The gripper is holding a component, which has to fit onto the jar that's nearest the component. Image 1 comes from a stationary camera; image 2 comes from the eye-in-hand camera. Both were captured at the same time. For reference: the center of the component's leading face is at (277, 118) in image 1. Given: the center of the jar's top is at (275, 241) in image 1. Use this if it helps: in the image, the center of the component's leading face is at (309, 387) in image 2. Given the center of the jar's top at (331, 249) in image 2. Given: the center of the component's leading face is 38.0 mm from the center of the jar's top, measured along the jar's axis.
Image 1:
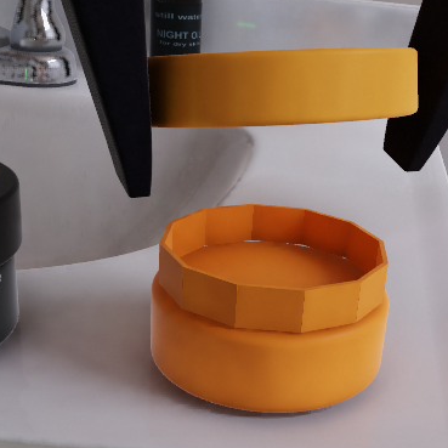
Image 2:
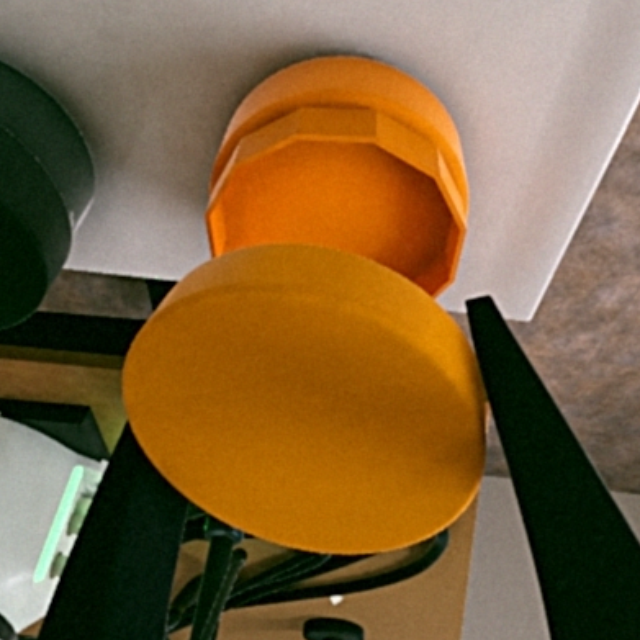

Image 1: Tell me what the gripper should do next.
Tilt the component's rear end 7 deg right and 11 deg towards the camera, pivoting on its leading end. Shift the component 2.1 mm right and 7.8 mm away from the camera. Then guide it straight on.
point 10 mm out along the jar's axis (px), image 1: (278, 209)
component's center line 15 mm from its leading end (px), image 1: (274, 59)
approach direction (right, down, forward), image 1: [-0.10, 0.90, 0.43]
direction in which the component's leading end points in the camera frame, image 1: [0.04, 0.96, 0.26]
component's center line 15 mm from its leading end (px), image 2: (293, 438)
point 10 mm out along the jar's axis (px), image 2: (329, 276)
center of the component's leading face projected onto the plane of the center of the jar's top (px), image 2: (323, 271)
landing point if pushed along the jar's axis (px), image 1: (267, 251)
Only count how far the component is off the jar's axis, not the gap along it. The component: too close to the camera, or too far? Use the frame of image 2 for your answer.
Too far
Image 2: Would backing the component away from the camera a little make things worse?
Yes
